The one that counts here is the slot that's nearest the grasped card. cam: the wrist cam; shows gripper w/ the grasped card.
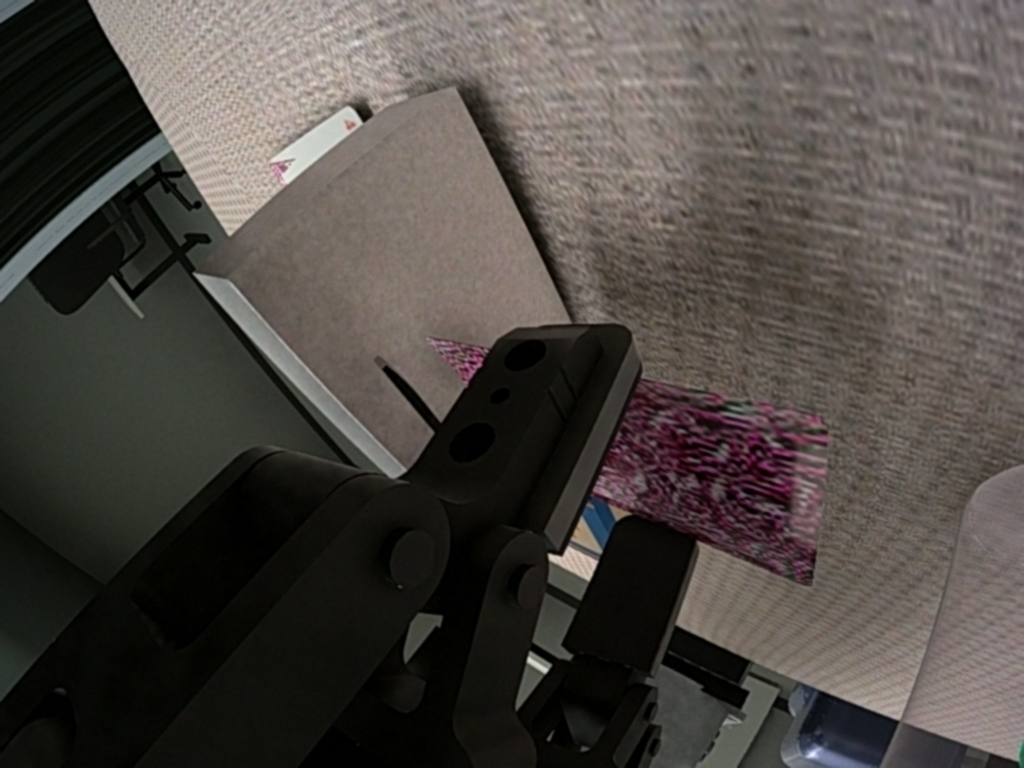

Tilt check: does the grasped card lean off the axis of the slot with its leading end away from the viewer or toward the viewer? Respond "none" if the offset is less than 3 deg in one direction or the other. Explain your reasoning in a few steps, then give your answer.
If it were straight, the grasped card would be seen about 48° from end-on
It's seen about 44° from end-on
Its back end leans 48 - 44 = 4° toward the viewer, so its leading end points away from the viewer
Answer: away
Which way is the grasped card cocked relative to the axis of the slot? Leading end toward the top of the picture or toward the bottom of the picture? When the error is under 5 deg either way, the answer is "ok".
ok
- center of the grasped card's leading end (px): (483, 410)
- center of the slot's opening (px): (443, 434)
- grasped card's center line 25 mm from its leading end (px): (554, 435)
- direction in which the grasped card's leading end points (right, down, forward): [-0.69, -0.20, 0.70]
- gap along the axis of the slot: 10.8 mm
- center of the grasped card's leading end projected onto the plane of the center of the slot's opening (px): (456, 400)
